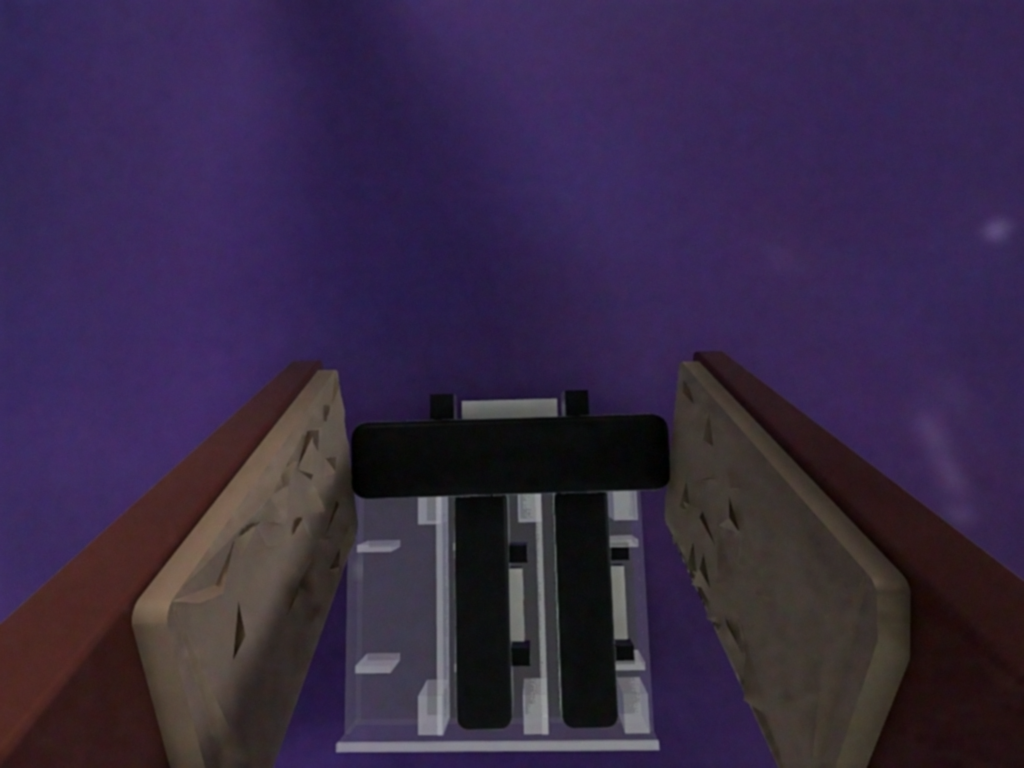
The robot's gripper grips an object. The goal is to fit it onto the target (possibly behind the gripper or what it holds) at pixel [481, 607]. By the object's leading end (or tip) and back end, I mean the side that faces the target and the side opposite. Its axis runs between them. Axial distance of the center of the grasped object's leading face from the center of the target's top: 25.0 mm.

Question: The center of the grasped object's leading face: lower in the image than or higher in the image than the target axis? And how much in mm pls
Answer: 26.6 mm higher

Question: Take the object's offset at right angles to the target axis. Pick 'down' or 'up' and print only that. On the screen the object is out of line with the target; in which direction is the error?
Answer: up

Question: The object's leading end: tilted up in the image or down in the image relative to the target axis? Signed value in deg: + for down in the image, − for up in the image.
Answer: -2.4

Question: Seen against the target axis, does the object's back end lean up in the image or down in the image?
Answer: Down

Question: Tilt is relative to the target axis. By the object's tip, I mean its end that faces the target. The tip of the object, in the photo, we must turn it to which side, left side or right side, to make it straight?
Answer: right

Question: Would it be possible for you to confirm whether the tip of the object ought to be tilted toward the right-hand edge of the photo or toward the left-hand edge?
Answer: It ought to be tilted toward the right-hand edge.
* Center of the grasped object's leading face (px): [510, 443]
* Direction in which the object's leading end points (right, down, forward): [-0.01, 0.11, 0.99]
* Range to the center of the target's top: 10.7 cm
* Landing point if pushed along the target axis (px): [516, 450]
